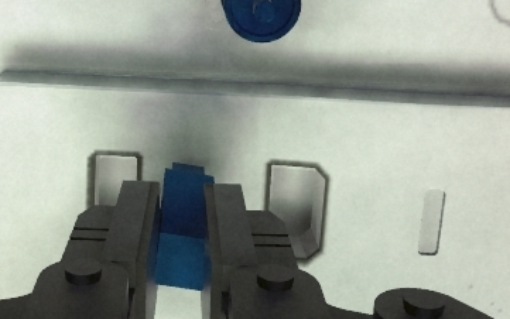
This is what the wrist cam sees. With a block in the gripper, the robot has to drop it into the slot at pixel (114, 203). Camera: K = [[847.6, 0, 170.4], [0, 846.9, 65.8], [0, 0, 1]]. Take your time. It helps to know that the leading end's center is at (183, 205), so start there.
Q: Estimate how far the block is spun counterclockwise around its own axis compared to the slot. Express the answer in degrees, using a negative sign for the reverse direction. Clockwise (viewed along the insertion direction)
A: -4
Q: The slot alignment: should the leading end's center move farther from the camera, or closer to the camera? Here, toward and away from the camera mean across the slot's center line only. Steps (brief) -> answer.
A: Leading end at (183, 205), slot at (114, 203)
Gap along the axis ≈ 3.1 mm
Pushed straight in, it lands at (182, 200)
Its miss has a component of 9.9 px closer to the camera
Scale that way ≈ 4.61 px/mm
Offset = 9.9 / 4.61 = 2.1 mm
Answer: farther
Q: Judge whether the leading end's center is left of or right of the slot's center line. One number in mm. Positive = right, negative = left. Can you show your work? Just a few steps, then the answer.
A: Leading end at (183, 205), slot at (114, 203)
Gap along the axis ≈ 3.1 mm
Pushed straight in, it lands at (182, 200)
Its miss has a component of 67.6 px right
Scale that way ≈ 4.89 px/mm
Offset = 67.6 / 4.89 = 13.8 mm
Answer: 13.8
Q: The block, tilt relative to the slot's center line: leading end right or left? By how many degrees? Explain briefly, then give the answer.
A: Leading end at (183, 205)
20 mm back along its center line: (183, 247)
If it were straight, that would be at (183, 247)
The difference has a component of 0.1 px left
At about 5.62 px/mm, that's 0.1 / 5.62 = 0.0 mm
Its back end leans asin(0.0 / 20) = 0° that way
Answer: 0°
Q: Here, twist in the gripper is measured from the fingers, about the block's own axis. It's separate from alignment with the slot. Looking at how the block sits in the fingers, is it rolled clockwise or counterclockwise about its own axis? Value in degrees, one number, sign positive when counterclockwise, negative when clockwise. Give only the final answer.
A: -5
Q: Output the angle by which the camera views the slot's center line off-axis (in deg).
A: 22°
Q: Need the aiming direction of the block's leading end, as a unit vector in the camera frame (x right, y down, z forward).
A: [0.01, -0.21, 0.98]
